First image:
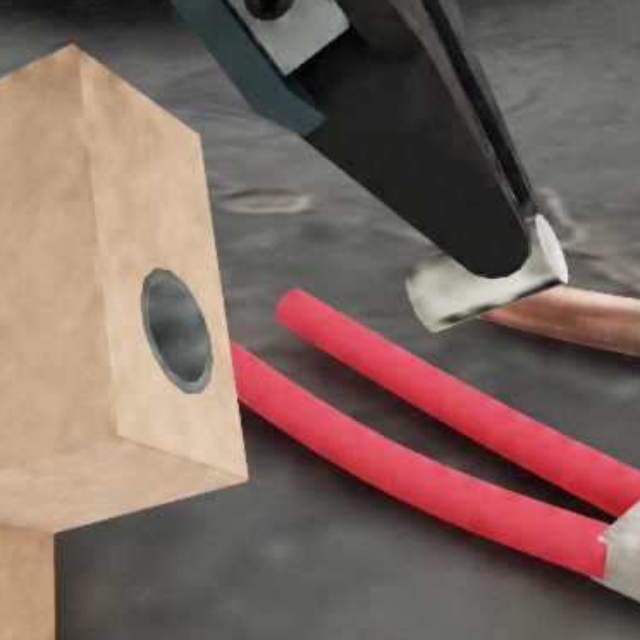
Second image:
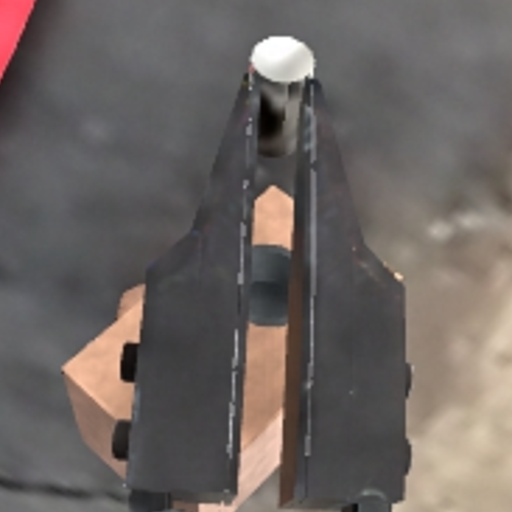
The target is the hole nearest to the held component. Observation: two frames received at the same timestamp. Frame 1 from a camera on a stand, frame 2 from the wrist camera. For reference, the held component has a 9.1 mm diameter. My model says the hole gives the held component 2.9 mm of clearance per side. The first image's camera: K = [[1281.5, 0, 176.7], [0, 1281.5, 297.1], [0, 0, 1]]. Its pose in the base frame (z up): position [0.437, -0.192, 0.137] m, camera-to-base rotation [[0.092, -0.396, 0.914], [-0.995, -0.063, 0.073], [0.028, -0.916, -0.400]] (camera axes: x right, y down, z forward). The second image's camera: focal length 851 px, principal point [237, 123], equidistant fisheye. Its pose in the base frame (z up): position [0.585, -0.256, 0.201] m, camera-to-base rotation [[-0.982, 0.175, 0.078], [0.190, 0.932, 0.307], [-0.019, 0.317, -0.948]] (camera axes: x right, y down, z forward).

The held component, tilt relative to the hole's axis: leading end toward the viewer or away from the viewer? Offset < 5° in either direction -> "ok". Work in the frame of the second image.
ok
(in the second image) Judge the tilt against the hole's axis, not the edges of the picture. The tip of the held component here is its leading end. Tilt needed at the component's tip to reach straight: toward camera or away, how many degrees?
Toward, 4°
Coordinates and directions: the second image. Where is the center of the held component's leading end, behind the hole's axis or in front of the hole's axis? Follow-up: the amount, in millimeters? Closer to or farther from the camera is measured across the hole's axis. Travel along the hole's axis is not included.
behind, 7 mm
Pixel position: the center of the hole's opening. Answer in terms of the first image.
[178, 330]
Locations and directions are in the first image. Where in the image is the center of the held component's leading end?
[422, 299]
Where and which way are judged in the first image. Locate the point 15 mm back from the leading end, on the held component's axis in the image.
[531, 256]
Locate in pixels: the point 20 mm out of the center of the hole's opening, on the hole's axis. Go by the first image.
[306, 287]
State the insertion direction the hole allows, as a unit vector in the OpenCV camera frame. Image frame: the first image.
[-0.84, 0.30, 0.45]
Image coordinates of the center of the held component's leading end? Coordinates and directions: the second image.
[272, 135]
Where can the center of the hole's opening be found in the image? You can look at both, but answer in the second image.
[269, 284]
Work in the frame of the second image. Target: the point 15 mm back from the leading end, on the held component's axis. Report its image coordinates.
[281, 71]
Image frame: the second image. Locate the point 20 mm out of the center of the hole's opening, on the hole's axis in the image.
[278, 220]
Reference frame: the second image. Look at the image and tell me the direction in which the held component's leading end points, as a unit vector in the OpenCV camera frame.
[-0.05, 0.63, 0.78]
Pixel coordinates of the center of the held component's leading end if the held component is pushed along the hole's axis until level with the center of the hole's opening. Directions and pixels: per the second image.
[259, 252]
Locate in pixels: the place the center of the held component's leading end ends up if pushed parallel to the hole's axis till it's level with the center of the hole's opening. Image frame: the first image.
[204, 369]
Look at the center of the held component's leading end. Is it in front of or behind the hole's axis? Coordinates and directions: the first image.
behind
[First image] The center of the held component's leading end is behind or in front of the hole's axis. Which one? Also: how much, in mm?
behind, 4 mm
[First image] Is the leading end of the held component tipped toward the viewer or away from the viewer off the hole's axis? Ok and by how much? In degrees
away, 2°
